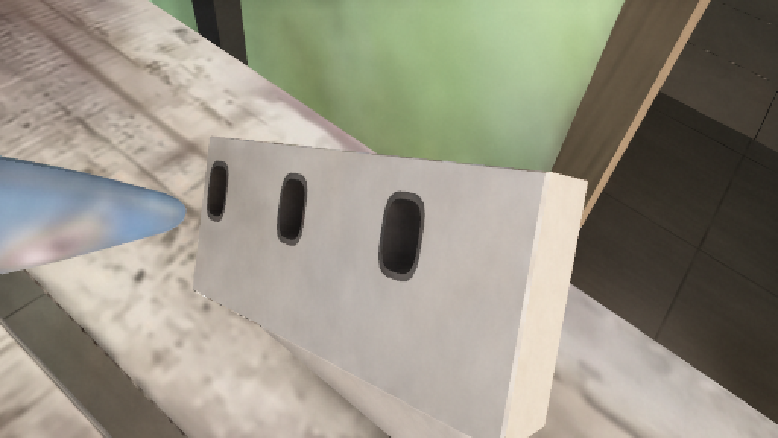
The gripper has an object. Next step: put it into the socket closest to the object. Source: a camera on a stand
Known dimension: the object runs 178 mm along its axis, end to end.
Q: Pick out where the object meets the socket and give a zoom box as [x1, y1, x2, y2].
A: [0, 10, 410, 420]
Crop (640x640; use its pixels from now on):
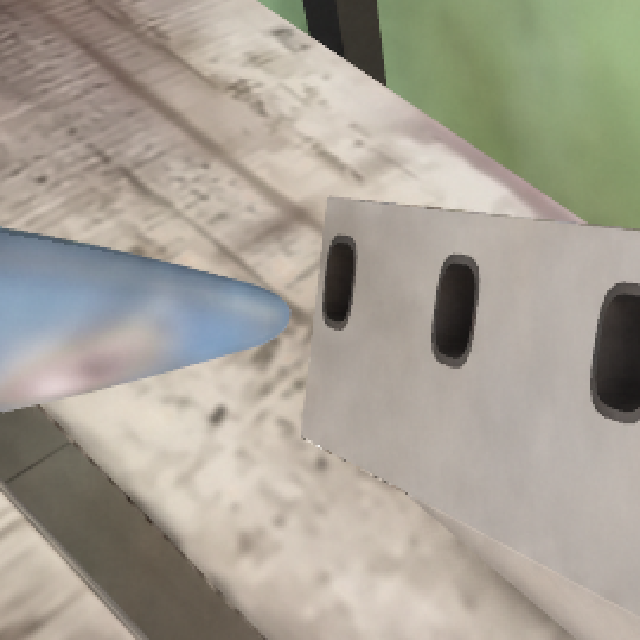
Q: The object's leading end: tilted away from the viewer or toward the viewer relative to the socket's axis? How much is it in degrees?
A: 1° toward
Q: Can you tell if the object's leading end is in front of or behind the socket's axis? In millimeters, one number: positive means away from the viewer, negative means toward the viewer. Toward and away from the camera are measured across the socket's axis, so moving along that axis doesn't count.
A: 0.4
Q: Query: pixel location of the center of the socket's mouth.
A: [454, 310]
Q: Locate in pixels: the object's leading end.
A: [287, 314]
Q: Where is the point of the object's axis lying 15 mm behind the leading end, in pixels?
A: [154, 316]
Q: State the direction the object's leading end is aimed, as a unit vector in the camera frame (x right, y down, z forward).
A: [0.67, -0.03, 0.75]
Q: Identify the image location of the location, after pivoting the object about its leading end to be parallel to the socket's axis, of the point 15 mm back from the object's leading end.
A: [155, 308]
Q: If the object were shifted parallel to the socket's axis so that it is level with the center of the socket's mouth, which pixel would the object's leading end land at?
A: [452, 321]
